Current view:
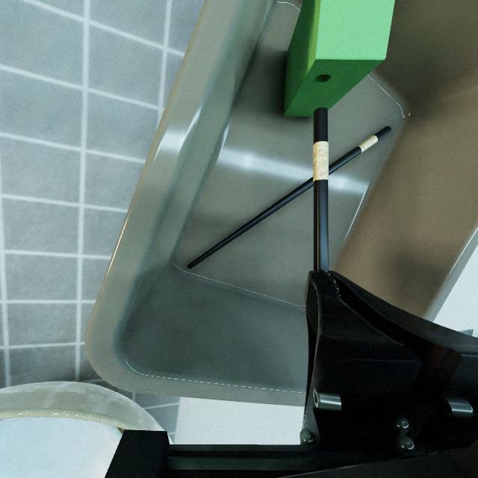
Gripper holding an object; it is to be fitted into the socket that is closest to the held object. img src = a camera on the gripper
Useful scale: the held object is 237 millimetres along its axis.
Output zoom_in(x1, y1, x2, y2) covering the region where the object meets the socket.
zoom_in(250, 50, 390, 190)
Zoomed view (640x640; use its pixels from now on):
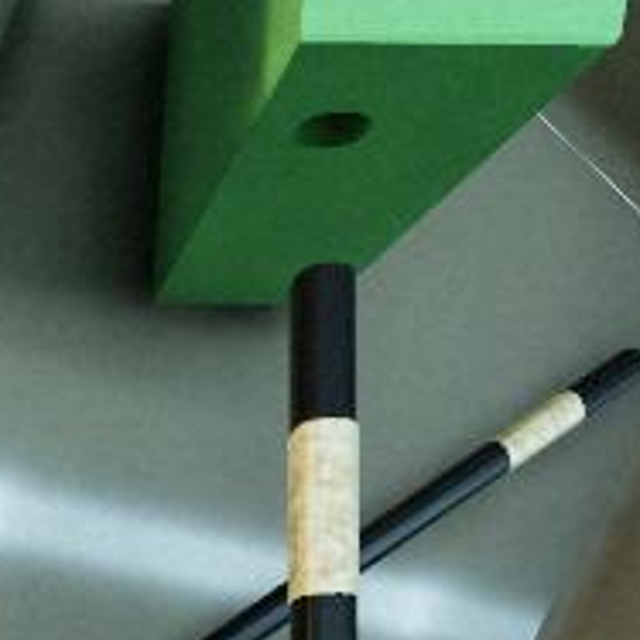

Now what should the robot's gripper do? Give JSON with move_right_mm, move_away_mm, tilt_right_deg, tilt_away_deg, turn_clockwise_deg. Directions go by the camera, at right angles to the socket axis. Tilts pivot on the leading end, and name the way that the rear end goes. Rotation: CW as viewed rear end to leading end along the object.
{"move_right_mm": -0.7, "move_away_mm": 4.9, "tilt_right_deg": -6, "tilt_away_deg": 13, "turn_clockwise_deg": 0}

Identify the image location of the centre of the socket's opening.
x=330, y=131

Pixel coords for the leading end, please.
x=322, y=276

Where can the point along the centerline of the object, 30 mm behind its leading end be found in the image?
x=322, y=523

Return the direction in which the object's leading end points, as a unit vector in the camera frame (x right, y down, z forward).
[0.00, -1.00, 0.00]

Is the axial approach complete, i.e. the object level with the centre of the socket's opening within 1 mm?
no

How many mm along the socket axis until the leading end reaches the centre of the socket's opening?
17.4 mm

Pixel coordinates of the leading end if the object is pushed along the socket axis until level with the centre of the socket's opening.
x=339, y=110
